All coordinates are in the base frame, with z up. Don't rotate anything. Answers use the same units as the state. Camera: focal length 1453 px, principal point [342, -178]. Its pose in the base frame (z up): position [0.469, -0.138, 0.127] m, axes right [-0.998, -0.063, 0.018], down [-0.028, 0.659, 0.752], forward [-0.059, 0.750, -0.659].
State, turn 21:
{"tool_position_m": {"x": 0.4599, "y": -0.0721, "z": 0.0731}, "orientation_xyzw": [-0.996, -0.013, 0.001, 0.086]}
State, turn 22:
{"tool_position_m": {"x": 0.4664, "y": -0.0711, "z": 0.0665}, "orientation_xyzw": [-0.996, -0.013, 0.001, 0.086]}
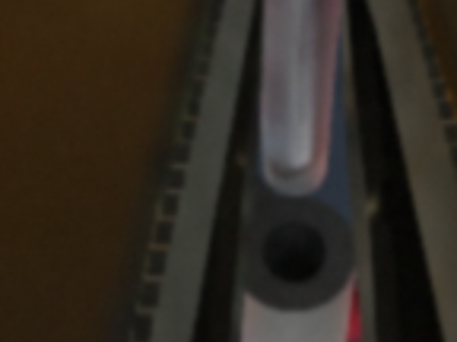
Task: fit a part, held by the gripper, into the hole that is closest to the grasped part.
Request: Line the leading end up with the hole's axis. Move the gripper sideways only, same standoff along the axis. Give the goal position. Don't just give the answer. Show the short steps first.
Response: Now at {"x": 0.4664, "y": -0.0711, "z": 0.0665}
Move by {"x": -0.0004, "y": 0.0000, "z": 0.0004}
x: 0.4664 - 0.0004 = 0.4660
y: -0.0711 + 0.0000 = -0.0711
z: 0.0665 + 0.0004 = 0.0669
So: {"x": 0.4660, "y": -0.0711, "z": 0.0669}
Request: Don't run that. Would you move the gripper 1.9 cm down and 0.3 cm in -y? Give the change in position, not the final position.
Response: {"x": 0.0000, "y": -0.0030, "z": -0.0190}
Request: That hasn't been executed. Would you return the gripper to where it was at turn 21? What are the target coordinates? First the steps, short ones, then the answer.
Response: Now at {"x": 0.4664, "y": -0.0711, "z": 0.0665}
Move by {"x": -0.0065, "y": -0.0010, "z": 0.0066}
x: 0.4664 - 0.0065 = 0.4599
y: -0.0711 - 0.0010 = -0.0721
z: 0.0665 + 0.0066 = 0.0731
So: {"x": 0.4599, "y": -0.0721, "z": 0.0731}
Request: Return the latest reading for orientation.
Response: [-0.996, -0.013, 0.001, 0.086]
